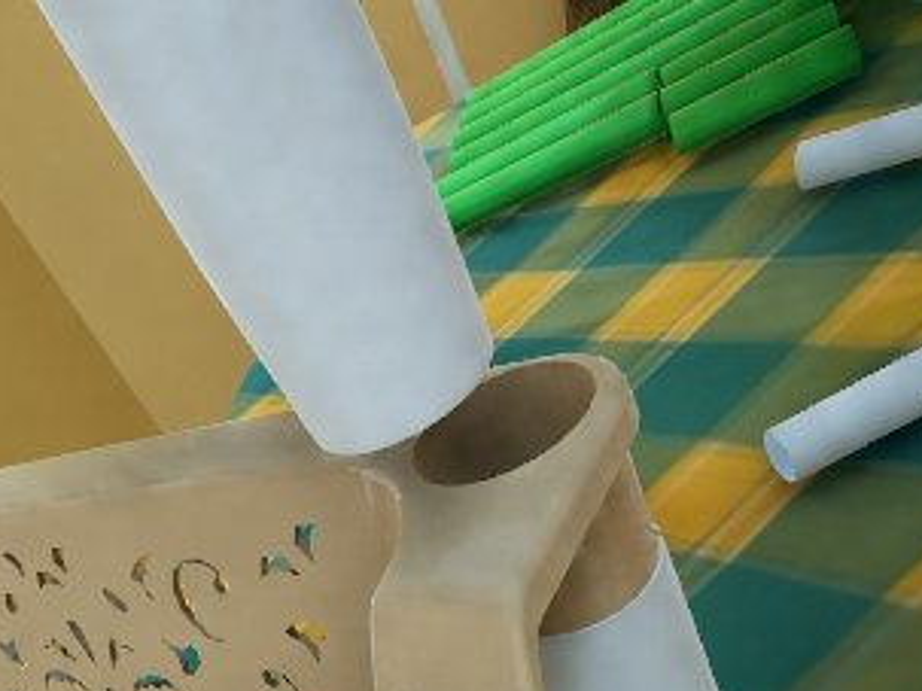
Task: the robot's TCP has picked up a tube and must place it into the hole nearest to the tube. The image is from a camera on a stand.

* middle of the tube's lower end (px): [402, 393]
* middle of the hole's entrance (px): [499, 423]
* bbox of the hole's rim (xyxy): [412, 360, 596, 487]
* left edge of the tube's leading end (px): [317, 442]
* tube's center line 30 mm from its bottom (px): [200, 4]
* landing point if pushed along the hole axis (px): [454, 492]
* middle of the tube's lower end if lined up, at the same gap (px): [452, 323]
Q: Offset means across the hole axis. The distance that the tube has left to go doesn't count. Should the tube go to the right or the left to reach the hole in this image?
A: The right
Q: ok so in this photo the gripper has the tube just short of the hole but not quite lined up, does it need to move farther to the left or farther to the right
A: farther to the right
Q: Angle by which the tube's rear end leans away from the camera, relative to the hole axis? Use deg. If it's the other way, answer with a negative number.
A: 1
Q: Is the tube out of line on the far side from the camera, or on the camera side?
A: On the camera side, 7 mm.
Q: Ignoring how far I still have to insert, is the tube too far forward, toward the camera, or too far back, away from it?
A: It's too far forward.
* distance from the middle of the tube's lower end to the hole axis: 0.9 cm
